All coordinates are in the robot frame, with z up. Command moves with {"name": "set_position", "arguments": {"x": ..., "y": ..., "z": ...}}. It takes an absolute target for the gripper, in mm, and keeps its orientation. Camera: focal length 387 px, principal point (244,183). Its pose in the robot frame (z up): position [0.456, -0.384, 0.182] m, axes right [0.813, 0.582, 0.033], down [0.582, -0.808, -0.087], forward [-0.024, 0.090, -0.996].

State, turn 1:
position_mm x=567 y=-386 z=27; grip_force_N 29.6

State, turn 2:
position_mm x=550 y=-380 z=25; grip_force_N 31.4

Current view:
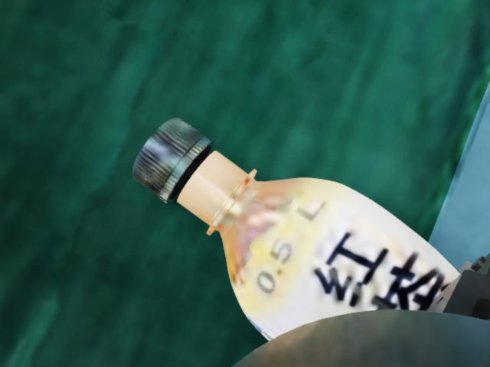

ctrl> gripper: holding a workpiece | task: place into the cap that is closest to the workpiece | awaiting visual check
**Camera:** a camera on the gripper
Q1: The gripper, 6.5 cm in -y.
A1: {"name": "set_position", "arguments": {"x": 550, "y": -445, "z": 25}}
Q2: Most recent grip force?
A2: 31.4 N
